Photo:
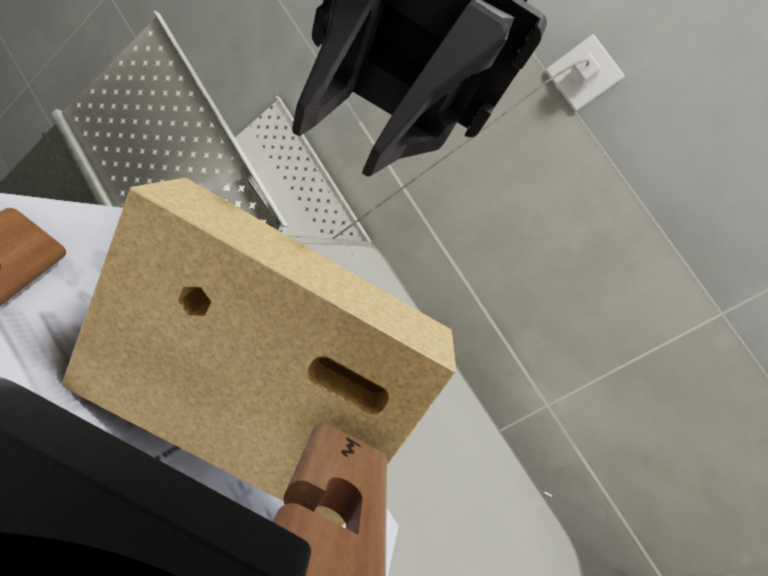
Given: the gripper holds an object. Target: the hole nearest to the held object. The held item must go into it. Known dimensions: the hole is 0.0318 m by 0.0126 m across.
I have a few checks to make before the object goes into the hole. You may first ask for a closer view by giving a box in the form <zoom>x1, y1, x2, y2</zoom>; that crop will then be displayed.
<zoom>170, 226, 520, 576</zoom>
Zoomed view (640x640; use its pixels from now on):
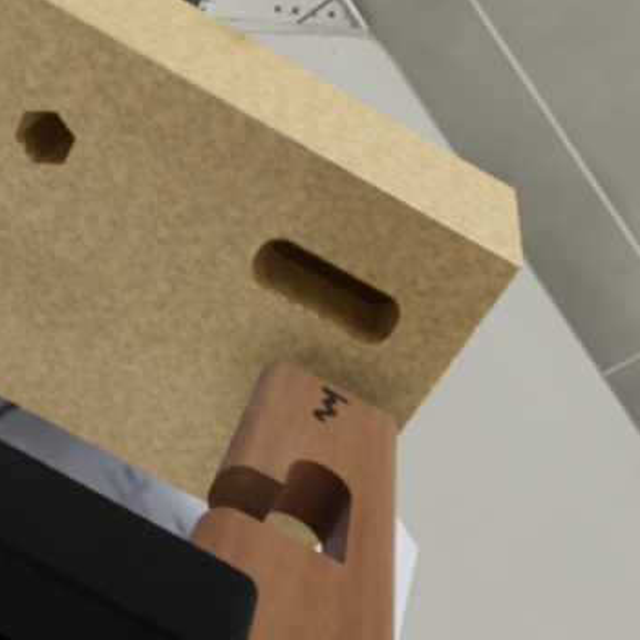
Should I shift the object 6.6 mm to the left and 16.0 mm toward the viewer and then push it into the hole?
Not yet. Tilt the object's tail end 15.1 degrees away from the viewer, pivoting on its leading end. Turn it 2.5 degrees clockwise, as seen from its tail end. Then make that move, and slide it straight in.
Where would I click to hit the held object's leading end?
(326, 409)
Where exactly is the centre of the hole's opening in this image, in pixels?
(325, 292)
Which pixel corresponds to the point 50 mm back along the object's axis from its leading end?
(291, 578)
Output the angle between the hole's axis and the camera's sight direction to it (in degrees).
32.8 degrees
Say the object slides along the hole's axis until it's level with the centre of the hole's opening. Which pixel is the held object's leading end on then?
(338, 365)
